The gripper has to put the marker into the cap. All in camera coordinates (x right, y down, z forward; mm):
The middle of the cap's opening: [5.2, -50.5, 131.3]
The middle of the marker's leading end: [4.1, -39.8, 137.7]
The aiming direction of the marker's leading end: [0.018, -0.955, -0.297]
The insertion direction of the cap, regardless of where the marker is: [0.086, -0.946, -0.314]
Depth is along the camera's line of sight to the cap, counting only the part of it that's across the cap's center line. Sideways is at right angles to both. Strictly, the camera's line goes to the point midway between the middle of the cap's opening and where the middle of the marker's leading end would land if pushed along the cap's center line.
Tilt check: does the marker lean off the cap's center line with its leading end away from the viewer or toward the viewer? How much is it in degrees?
1° away
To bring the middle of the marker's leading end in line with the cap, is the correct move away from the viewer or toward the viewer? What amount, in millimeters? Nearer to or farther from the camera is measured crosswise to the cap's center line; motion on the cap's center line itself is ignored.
3 mm toward
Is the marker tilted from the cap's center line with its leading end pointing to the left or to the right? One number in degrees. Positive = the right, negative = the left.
-4
